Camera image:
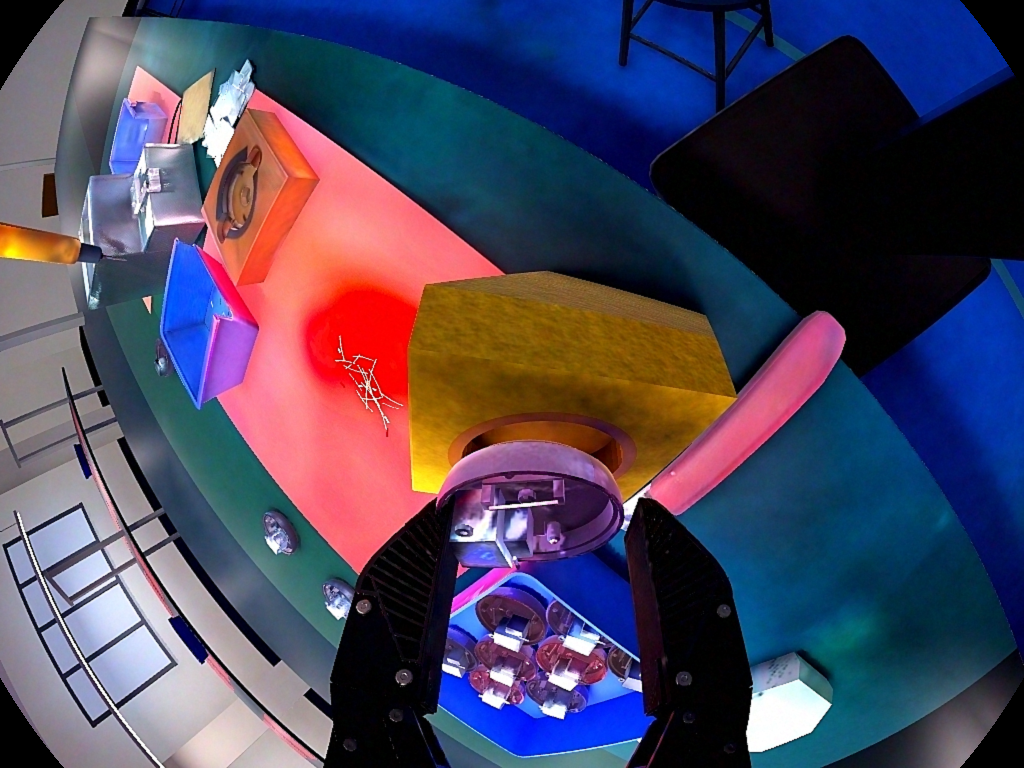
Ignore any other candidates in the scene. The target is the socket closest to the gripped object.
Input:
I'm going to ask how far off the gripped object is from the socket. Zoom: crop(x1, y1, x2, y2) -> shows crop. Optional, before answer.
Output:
crop(360, 210, 760, 610)
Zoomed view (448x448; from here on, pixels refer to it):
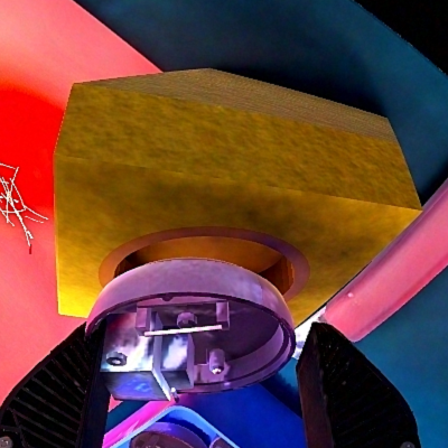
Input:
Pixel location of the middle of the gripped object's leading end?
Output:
(190, 310)
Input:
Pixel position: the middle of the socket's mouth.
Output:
(204, 283)
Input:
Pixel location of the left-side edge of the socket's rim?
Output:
(114, 283)
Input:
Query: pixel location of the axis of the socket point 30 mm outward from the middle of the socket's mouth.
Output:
(204, 364)
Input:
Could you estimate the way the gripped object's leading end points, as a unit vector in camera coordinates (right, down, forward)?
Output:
[0.05, -0.67, 0.74]
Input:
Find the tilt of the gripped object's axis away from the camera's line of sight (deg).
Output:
56°
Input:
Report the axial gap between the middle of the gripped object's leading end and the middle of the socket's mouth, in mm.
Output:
14.7 mm
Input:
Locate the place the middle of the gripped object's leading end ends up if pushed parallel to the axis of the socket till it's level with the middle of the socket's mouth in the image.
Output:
(191, 270)
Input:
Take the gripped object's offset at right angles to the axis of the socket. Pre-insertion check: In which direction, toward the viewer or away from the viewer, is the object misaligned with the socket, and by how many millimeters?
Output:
Toward the viewer, 10.8 mm
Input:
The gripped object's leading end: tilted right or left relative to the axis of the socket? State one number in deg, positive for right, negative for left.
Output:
1
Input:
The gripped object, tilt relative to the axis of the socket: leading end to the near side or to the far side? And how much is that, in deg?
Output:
far side, 11°
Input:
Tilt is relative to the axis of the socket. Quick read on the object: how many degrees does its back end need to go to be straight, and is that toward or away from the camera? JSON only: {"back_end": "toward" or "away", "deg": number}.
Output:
{"back_end": "away", "deg": 11}
